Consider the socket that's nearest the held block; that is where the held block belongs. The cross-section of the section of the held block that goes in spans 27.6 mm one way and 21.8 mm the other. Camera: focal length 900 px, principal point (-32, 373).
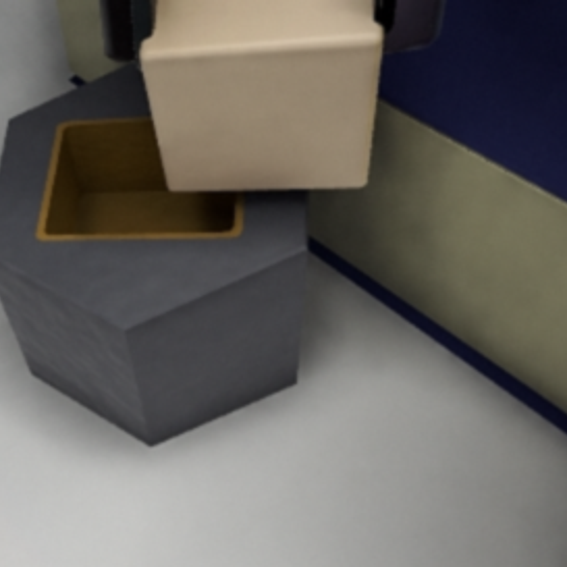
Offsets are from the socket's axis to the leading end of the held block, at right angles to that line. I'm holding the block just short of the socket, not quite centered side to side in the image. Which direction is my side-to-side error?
Rightward.

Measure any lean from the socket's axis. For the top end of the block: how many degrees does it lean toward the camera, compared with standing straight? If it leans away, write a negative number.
+6°
